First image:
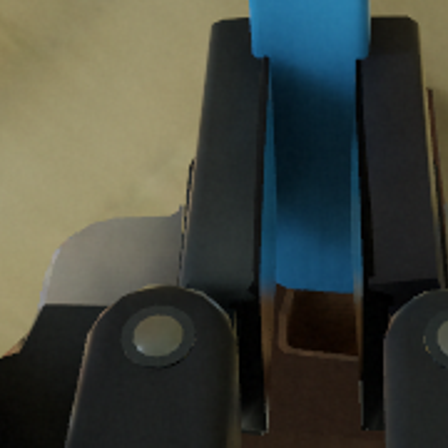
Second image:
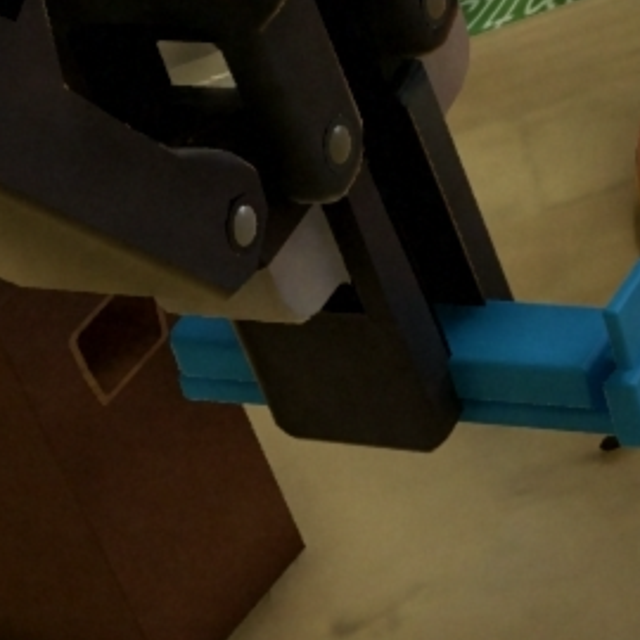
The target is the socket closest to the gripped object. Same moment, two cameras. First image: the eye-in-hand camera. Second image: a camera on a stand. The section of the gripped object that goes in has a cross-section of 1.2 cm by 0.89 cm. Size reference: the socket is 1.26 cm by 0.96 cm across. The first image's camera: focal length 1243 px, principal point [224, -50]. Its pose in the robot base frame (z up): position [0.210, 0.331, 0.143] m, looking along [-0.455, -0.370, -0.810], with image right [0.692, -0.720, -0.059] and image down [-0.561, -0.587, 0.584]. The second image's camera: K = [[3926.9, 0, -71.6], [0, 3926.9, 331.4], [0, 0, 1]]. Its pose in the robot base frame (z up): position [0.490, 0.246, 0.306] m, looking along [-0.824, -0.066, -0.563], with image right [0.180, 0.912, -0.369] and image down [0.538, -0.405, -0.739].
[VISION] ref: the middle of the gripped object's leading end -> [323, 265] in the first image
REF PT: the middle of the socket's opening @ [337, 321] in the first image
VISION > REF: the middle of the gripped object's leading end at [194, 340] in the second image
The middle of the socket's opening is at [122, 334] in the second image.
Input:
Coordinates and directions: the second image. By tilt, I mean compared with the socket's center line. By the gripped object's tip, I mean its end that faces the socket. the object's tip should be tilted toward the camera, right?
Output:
no

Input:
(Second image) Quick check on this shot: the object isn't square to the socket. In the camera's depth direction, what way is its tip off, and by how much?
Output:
Toward the camera, 7.2°

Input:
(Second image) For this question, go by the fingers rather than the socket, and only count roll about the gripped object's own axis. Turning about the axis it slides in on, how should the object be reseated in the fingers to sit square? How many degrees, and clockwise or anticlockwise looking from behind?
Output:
5.5 degrees anticlockwise

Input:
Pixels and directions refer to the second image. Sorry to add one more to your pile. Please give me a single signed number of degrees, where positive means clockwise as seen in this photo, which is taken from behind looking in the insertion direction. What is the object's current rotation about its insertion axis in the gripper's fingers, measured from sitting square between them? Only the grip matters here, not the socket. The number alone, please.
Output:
5.5

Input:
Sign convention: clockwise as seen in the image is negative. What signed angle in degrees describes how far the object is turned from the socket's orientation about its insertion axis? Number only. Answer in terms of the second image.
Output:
-6.0

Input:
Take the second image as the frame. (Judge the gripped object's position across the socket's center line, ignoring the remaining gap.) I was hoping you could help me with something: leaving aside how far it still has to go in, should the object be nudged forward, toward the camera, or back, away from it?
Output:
forward

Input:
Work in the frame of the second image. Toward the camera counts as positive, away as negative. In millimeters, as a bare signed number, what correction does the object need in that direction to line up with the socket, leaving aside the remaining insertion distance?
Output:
3.3

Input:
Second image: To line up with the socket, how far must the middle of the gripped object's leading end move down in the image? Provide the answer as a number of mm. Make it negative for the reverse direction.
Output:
1.3

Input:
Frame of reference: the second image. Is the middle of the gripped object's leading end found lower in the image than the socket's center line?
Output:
no
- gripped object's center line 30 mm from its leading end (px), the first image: [315, 77]

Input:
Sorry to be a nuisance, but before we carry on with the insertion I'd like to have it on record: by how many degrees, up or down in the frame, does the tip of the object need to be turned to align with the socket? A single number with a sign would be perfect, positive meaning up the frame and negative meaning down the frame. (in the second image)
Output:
+8.2°

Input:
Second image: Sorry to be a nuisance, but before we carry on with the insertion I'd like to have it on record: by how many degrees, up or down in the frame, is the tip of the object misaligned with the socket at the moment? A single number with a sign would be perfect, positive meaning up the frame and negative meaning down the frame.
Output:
-8.2°
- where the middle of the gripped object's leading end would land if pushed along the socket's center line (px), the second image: [143, 327]
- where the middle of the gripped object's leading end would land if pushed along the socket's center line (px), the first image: [313, 306]
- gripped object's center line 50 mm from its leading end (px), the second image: [592, 370]
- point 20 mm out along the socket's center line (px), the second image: [254, 367]
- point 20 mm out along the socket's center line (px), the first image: [367, 211]

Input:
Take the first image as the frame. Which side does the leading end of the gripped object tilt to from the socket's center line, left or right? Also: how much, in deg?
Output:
right, 10.7°

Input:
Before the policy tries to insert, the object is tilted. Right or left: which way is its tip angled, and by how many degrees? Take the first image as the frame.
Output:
Right, 10.7 degrees
